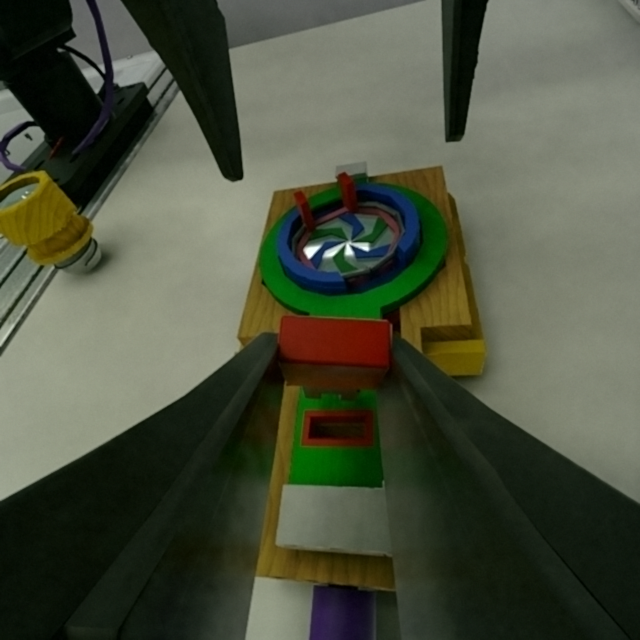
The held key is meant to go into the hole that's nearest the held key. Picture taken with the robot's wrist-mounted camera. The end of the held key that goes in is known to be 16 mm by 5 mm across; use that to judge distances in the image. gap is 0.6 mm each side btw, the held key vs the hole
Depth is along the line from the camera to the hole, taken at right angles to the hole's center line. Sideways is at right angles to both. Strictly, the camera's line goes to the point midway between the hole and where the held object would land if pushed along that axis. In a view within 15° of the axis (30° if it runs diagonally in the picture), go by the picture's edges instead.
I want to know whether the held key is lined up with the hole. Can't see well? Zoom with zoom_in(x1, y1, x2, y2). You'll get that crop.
zoom_in(200, 200, 480, 480)
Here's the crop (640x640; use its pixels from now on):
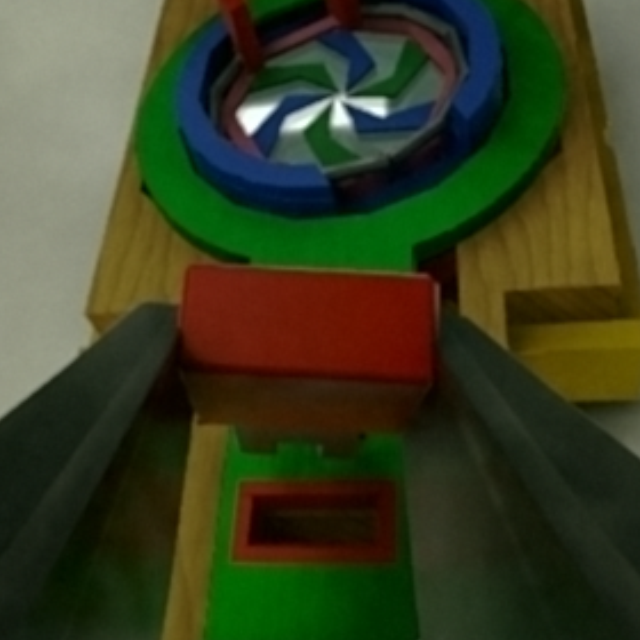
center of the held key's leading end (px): (298, 444)
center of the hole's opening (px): (314, 520)
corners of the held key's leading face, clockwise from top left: (247, 429), (349, 435), (349, 459), (245, 453)
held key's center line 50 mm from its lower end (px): (307, 327)
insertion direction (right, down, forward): [0.22, 0.58, 0.78]
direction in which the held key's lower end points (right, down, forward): [0.01, 0.38, 0.92]
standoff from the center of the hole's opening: 4.8 mm
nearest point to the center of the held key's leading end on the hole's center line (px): (307, 507)
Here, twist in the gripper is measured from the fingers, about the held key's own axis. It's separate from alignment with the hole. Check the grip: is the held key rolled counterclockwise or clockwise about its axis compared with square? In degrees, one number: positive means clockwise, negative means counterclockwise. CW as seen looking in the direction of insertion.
0
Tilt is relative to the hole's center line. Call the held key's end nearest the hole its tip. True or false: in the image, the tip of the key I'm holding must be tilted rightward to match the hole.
True
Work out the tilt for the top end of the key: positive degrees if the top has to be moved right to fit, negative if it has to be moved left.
-5°
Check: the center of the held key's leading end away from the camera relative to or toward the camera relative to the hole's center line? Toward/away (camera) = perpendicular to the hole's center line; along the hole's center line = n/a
away
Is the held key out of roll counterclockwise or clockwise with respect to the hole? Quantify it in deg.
0 degrees
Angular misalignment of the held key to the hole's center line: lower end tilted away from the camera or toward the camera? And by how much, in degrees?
away, 18 degrees
